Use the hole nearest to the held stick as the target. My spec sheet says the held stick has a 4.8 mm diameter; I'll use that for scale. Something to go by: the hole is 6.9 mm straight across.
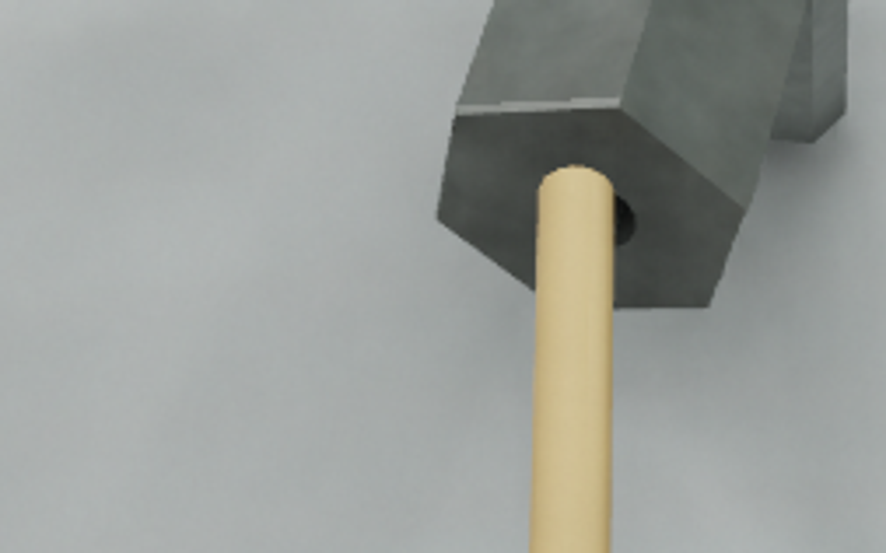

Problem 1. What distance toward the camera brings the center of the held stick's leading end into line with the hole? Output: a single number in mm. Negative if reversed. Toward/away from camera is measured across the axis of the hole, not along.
-9

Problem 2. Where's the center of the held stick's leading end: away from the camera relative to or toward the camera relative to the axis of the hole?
Toward

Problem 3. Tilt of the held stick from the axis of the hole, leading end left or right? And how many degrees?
Left, 13°

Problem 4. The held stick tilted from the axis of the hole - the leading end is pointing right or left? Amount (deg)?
Left, 13°
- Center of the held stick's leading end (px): (576, 188)
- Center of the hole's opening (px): (587, 215)
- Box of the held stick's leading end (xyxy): [539, 162, 613, 213]
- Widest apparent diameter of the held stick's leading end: 75 px
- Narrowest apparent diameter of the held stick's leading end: 49 px
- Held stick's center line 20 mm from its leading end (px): (572, 452)
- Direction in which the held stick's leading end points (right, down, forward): [-0.02, -0.88, 0.47]
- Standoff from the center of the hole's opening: 5 mm
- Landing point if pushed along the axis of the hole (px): (596, 127)
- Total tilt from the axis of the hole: 13°
